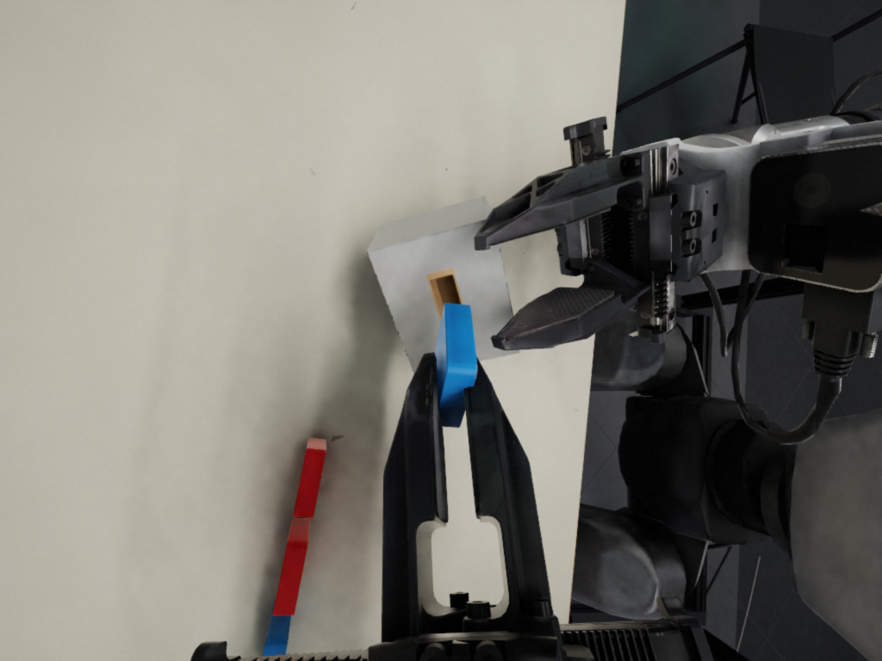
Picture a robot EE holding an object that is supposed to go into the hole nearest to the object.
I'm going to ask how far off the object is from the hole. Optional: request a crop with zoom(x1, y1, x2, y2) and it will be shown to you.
zoom(330, 270, 550, 490)
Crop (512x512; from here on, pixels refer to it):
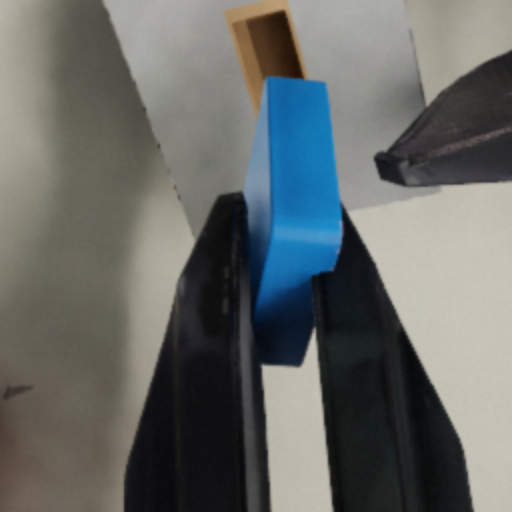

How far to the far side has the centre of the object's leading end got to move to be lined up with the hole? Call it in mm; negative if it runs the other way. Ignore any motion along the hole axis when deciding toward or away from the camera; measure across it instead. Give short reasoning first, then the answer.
Leading end at [280, 147], hole at [280, 94]
Gap along the axis ≈ 22.5 mm
Pushed straight in, it lands at [279, 84]
Its miss has a component of 10.6 px to the near side
Scale that way ≈ 4.73 px/mm
Offset = 10.6 / 4.73 = 2.2 mm
So: 2.2

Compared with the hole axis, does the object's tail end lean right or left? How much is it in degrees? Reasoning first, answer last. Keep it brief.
Leading end at [280, 147]
30 mm back along its center line: [287, 297]
If it were straight, that would be at [282, 264]
The difference has a component of 3.8 px right
At about 7.3 px/mm, that's 3.8 / 7.3 = 0.5 mm
Its tail end leans asin(0.5 / 30) = 1° that way, so its leading end points left
So: 1 degree right

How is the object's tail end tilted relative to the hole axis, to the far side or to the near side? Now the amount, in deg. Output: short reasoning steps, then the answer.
If it were straight, the object would be seen about 31° from end-on
It's seen about 44° from end-on
Its tail end leans 44 - 31 = 13° to the far side, so its leading end points to the near side
So: 13 degrees to the far side

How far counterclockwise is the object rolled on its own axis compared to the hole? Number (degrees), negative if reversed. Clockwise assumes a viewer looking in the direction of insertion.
-23

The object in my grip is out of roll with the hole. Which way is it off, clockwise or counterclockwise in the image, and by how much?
Clockwise, by 23°.

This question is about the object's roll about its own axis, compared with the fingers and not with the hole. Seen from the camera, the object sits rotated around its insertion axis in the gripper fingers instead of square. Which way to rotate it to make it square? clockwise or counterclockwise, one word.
counterclockwise

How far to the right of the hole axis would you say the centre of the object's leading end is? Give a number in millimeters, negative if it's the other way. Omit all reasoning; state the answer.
-0.3

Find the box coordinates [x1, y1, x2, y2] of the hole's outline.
[231, 9, 326, 171]

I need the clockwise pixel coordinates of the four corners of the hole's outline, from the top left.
[231, 22], [285, 9], [326, 160], [276, 171]

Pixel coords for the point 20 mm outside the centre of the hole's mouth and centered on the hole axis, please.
[282, 150]

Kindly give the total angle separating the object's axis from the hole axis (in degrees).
12
